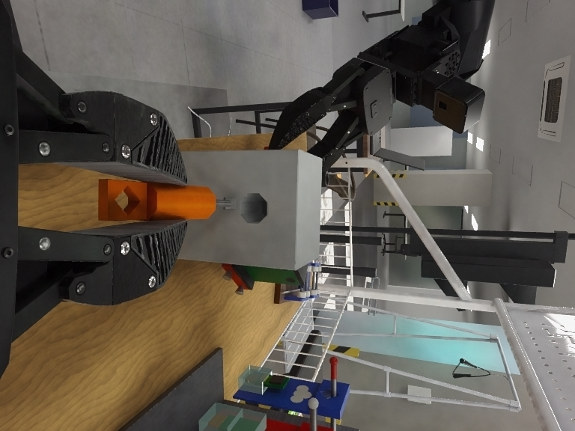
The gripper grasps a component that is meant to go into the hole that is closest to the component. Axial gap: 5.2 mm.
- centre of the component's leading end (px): (234, 203)
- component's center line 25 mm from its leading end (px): (213, 203)
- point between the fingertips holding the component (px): (178, 202)
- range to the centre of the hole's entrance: 25.8 cm
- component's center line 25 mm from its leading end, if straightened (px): (216, 204)
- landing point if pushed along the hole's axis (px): (238, 203)
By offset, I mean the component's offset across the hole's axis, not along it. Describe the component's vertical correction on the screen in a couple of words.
Move it down
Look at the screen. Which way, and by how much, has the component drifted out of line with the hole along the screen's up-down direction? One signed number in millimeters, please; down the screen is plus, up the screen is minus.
-3.7 mm
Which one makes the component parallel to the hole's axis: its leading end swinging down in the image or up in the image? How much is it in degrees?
up, 2°
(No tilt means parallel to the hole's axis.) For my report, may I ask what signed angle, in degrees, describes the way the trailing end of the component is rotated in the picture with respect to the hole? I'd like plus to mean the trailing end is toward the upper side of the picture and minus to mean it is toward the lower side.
+2°
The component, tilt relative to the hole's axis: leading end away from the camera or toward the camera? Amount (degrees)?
toward, 4°
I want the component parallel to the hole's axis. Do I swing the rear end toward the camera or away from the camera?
toward
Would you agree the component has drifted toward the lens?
No
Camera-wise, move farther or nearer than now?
Nearer
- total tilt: 4°
